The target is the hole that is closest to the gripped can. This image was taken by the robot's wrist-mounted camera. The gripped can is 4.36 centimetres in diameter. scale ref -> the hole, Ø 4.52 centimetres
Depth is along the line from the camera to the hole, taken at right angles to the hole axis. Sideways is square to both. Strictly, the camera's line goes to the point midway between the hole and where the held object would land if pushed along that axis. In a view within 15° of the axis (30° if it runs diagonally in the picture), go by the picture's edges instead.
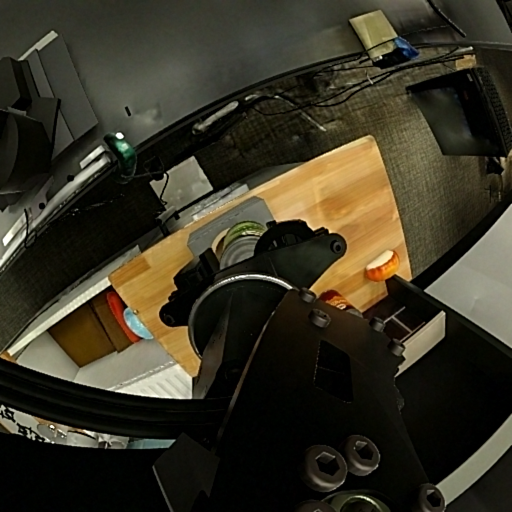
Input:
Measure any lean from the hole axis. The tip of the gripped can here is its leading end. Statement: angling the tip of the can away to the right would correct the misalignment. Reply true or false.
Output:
false
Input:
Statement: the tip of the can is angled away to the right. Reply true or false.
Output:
true
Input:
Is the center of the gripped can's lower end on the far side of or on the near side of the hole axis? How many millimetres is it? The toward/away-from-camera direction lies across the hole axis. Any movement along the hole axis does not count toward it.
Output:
9.4 mm to the near side
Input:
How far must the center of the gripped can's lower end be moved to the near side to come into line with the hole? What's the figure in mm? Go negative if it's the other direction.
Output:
-9.4
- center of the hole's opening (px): (238,253)
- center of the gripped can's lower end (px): (247,243)
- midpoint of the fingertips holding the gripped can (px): (246,252)
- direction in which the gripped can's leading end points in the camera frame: [-0.07, -0.32, 0.94]
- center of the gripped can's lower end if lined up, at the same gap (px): (240,258)
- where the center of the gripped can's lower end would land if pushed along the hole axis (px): (245,239)
